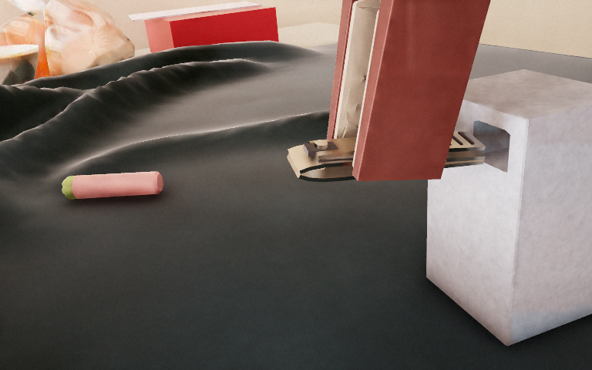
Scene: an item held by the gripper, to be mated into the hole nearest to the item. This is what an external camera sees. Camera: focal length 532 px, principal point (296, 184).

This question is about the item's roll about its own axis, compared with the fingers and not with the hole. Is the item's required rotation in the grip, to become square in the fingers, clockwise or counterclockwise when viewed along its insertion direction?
Counterclockwise
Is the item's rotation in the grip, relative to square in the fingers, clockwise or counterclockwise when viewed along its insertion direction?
Clockwise
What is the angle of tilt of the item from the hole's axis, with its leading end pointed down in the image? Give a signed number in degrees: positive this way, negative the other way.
9
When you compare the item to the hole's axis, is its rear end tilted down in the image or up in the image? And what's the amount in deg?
9° up
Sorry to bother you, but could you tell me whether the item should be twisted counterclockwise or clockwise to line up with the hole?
Counterclockwise
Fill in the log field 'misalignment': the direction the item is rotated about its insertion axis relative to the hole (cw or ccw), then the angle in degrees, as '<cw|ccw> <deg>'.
cw 10
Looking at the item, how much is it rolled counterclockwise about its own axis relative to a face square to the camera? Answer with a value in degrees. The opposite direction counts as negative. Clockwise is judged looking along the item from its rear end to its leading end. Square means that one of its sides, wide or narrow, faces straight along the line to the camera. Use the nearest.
-29
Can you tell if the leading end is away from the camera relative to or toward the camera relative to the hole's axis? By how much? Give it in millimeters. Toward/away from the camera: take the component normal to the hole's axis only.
0.0 mm
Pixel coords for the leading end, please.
(476, 147)
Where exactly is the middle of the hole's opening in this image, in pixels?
(490, 145)
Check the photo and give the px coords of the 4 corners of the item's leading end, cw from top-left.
(470, 131), (489, 146), (483, 165), (465, 149)
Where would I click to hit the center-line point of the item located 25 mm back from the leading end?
(396, 152)
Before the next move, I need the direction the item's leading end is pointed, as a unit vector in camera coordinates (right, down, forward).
[0.96, -0.07, 0.27]
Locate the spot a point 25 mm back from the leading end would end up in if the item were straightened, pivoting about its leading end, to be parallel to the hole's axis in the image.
(400, 166)
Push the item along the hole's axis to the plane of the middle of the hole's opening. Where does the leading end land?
(489, 144)
